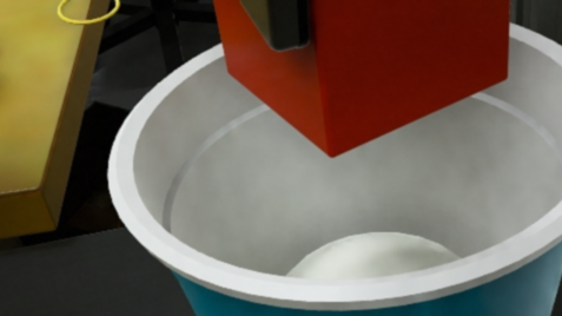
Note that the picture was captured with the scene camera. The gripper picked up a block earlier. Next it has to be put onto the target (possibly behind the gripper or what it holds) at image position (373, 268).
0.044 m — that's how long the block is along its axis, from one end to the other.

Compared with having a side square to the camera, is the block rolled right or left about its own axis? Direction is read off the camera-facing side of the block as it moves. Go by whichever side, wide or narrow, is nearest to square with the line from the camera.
right
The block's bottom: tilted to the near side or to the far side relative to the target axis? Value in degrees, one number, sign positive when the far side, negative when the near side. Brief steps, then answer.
If it were straight, the block would be seen about 60° from end-on
It's seen about 60° from end-on
Its top leans 60 - 60 = 0°
Answer: 0
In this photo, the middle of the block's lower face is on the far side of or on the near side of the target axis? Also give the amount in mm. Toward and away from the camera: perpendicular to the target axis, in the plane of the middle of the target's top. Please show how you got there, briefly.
Bottom at (362, 77), target at (373, 268)
Gap along the axis ≈ 41.3 mm
Pushed straight on, it lands at (376, 224)
Its miss has a component of 43.2 px to the far side
Scale that way ≈ 2.78 px/mm
Offset = 43.2 / 2.78 = 15.5 mm
Answer: 15.5 mm to the far side
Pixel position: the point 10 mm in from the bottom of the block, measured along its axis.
(358, 35)
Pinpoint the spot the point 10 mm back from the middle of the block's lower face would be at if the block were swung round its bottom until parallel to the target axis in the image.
(358, 35)
